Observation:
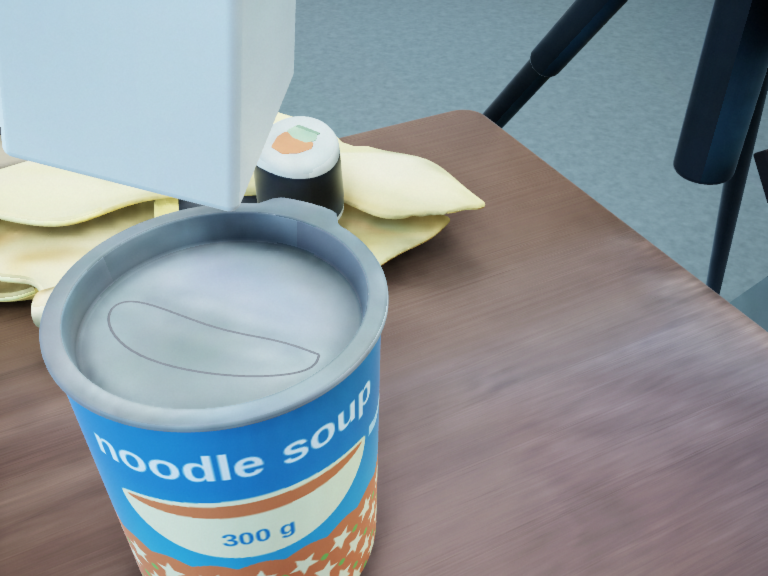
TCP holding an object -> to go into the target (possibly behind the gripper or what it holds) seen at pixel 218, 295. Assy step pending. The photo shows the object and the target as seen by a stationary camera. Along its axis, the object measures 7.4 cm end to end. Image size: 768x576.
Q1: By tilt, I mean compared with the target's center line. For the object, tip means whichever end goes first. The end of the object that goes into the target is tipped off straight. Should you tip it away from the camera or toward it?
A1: toward
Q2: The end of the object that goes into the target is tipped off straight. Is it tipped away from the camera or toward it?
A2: away
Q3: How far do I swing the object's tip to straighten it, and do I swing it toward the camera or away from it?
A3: 14°, toward the camera
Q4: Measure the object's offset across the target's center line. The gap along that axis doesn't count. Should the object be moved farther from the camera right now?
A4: Yes
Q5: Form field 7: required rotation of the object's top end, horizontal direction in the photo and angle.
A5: Left, 8°
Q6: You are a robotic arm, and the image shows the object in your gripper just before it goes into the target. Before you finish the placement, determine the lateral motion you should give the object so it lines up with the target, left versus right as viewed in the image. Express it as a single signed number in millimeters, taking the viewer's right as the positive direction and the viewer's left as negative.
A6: +3.6 mm
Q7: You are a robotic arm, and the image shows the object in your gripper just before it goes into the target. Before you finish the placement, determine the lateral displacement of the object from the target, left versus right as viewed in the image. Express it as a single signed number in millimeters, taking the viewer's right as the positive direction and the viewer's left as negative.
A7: -3.6 mm
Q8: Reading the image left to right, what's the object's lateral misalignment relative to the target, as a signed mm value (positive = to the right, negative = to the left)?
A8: -3.6 mm
